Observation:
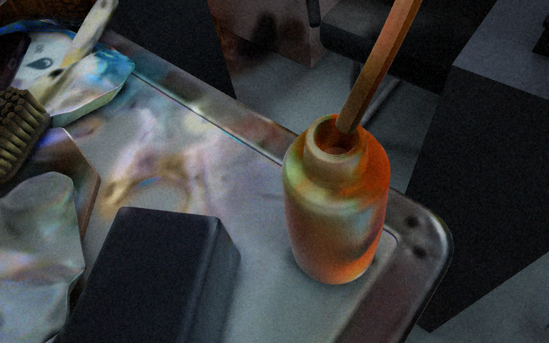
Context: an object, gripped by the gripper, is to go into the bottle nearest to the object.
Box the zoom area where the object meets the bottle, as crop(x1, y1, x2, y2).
crop(260, 70, 430, 240)
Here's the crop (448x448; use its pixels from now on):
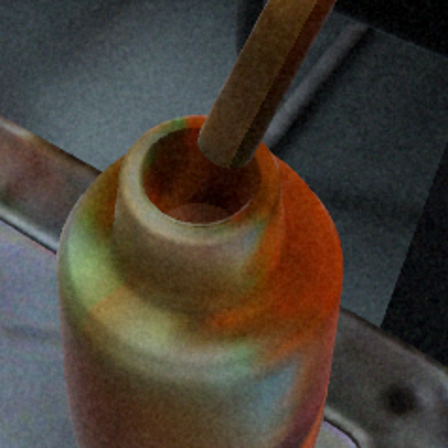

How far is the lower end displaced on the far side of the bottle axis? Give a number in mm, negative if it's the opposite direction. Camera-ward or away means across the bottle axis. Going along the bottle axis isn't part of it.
-1.7

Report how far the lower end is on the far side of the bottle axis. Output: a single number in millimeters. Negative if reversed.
-1.7

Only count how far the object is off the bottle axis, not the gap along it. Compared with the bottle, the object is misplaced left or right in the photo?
Right

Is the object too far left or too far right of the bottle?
right

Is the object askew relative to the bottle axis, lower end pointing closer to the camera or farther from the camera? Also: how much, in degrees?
9.0° closer

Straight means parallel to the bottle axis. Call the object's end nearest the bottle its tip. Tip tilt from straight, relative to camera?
9.0° toward the camera.

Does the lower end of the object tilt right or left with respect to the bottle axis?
Left

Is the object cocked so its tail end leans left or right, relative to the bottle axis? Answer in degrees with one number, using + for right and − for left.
14.0
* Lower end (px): (223, 151)
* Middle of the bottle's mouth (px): (199, 174)
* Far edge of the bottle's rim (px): (201, 129)
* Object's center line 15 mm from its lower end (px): (263, 52)
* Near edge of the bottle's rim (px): (196, 223)
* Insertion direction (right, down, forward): [0.12, 0.52, 0.85]
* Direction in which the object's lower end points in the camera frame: [-0.14, 0.62, 0.77]
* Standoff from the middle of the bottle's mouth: 7.0 mm
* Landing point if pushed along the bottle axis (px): (221, 186)
